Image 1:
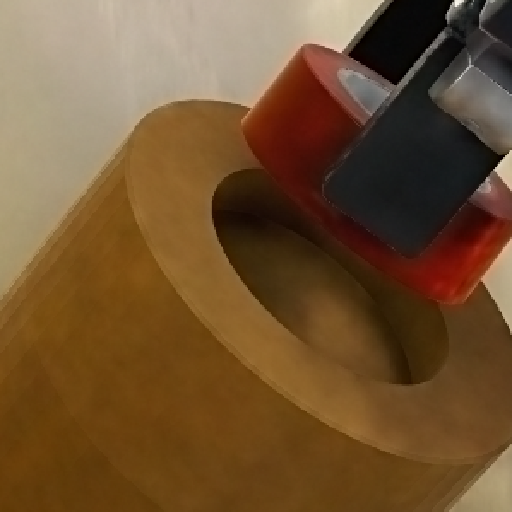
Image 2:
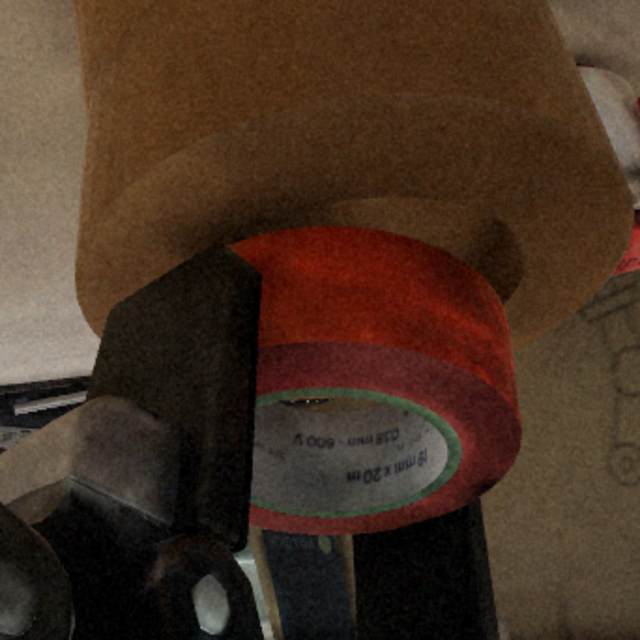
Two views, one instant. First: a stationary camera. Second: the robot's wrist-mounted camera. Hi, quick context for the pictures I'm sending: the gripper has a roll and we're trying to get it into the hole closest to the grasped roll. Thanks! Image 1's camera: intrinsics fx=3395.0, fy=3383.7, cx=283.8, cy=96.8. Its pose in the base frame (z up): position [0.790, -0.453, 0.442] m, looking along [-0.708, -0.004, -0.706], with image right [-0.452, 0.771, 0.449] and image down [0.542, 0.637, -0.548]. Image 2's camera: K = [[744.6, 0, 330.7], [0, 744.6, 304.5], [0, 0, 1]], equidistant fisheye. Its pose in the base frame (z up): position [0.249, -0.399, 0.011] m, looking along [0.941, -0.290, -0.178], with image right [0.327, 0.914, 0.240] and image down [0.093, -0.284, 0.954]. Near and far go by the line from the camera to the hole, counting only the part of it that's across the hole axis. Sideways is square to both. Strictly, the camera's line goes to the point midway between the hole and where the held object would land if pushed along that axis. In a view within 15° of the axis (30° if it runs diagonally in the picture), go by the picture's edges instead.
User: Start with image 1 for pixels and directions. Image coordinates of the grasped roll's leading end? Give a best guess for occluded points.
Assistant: (351, 211)

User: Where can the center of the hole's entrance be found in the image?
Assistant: (332, 273)

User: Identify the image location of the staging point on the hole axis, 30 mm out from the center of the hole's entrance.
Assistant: (428, 162)

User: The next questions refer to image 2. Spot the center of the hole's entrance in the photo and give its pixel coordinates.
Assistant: (362, 295)

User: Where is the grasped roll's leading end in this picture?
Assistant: (333, 351)

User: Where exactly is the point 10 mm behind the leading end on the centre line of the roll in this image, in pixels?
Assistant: (334, 406)

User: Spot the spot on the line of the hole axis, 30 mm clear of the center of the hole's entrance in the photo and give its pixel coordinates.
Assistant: (391, 476)

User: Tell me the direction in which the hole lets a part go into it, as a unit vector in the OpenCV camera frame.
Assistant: [-0.12, -0.87, 0.47]

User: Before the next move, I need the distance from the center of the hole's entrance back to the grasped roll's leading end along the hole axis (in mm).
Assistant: 10.2

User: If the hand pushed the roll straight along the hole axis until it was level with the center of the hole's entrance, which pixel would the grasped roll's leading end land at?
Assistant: (325, 292)

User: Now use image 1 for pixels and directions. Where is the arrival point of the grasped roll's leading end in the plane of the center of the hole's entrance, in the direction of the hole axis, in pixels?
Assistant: (319, 248)

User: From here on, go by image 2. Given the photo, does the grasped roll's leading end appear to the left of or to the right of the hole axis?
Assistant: Left

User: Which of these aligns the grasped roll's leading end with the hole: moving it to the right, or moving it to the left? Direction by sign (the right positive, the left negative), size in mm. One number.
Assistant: 5.8

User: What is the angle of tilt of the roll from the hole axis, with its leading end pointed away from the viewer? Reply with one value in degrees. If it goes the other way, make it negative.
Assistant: 14

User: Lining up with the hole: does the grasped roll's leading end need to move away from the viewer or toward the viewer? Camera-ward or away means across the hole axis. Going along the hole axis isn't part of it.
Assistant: Away

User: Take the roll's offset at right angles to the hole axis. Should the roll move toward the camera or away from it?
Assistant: away

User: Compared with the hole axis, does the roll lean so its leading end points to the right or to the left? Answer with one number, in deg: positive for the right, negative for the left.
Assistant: 5

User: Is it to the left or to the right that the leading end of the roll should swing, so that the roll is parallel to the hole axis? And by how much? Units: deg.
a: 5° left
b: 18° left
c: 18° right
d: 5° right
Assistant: a

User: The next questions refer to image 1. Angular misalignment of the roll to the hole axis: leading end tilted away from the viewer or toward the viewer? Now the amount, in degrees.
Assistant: 15° toward
